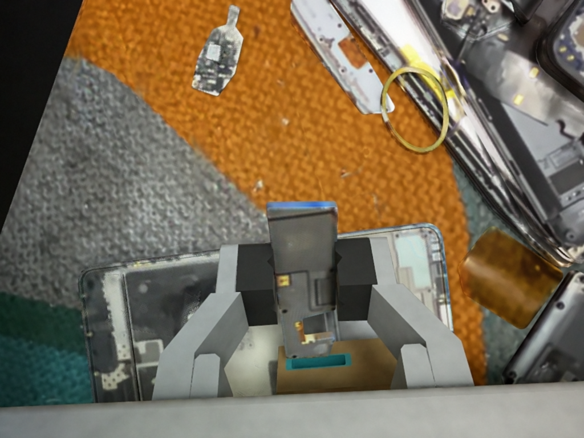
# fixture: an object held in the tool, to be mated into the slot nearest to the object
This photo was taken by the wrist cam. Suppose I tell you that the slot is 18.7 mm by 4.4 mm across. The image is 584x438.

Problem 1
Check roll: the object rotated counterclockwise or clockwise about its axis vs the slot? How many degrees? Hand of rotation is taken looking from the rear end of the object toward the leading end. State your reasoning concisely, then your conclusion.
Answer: Across its leading end, its midline runs from [287, 358] to [329, 353]
Matched to the slot, that would run from [287, 356] to [329, 355]
So it's rolled about 7° counterclockwise
Final answer: 7° counterclockwise
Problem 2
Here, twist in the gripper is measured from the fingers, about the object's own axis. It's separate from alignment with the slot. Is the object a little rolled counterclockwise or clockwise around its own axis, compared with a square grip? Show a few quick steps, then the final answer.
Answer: Across its leading end, its midline runs from [287, 358] to [329, 353]
Square in the fingers, that would run from [287, 356] to [329, 354]
So it's rolled about 5° counterclockwise
Final answer: Counterclockwise
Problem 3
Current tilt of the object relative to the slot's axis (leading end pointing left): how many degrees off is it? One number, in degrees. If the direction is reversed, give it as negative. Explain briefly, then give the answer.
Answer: Leading end at [308, 355]
50 mm back along its center line: [305, 249]
If it were straight, that would be at [288, 240]
The difference has a component of 15.6 px right
At about 3.56 px/mm, that's 15.6 / 3.56 = 4.4 mm
Its rear end leans asin(4.4 / 50) = 5° that way, so its leading end points left
Final answer: 5
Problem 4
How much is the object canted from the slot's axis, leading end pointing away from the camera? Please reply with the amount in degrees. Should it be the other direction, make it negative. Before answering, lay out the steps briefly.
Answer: Leading end at [308, 355]
50 mm back along its center line: [305, 249]
If it were straight, that would be at [288, 240]
The difference has a component of 10.5 px closer to the camera
At about 2.15 px/mm, that's 10.5 / 2.15 = 4.9 mm
Its rear end leans asin(4.9 / 50) = 6° that way, so its leading end points farther from the camera
Final answer: 6
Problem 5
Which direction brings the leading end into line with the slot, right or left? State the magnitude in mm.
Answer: 3.0 mm right
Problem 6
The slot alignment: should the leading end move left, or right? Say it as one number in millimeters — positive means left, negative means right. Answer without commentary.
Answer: -3.0
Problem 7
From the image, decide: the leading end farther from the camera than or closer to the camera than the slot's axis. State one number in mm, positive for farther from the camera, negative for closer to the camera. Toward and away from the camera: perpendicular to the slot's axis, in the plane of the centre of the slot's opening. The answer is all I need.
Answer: 0.4
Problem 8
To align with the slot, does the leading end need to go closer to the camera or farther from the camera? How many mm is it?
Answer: 0.4 mm closer
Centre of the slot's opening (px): [318, 361]
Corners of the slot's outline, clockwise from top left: [291, 358], [344, 354], [345, 364], [291, 369]
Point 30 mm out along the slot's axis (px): [308, 299]
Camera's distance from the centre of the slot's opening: 17.0 cm
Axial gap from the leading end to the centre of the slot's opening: 3.4 mm
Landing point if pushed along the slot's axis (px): [309, 362]
